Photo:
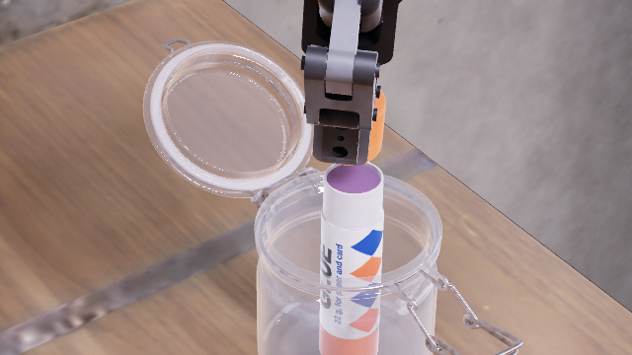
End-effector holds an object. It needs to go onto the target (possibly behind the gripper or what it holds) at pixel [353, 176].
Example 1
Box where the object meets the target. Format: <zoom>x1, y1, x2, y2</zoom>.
<zoom>280, 90, 420, 230</zoom>
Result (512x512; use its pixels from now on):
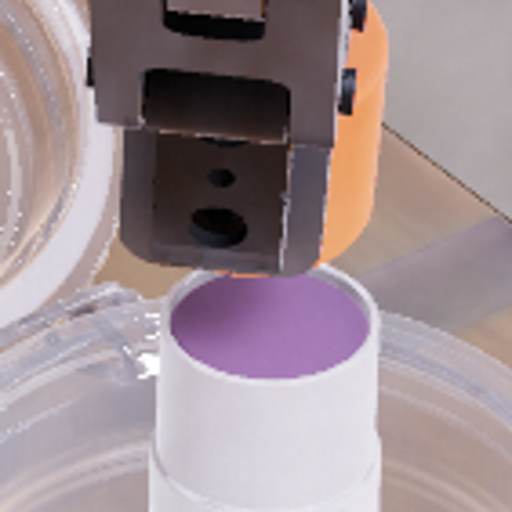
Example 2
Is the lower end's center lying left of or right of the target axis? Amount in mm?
left, 2.4 mm
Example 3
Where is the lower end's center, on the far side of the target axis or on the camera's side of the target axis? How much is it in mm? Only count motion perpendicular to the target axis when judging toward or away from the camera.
camera's side, 2.2 mm
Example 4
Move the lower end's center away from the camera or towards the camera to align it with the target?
away
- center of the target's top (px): (269, 318)
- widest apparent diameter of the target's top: 219 px
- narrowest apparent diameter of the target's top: 130 px
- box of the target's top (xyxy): [159, 254, 378, 384]
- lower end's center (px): (251, 188)
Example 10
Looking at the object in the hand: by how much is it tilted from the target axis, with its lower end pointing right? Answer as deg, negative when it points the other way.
-3
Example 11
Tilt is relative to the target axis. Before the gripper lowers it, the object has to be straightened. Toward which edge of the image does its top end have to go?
Left
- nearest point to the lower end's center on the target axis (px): (273, 177)
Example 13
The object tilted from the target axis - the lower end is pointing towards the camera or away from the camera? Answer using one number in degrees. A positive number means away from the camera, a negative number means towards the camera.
12
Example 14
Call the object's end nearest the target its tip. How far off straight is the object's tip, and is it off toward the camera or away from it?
12°, away from the camera
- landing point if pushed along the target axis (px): (247, 329)
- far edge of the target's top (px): (270, 253)
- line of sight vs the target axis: 53°
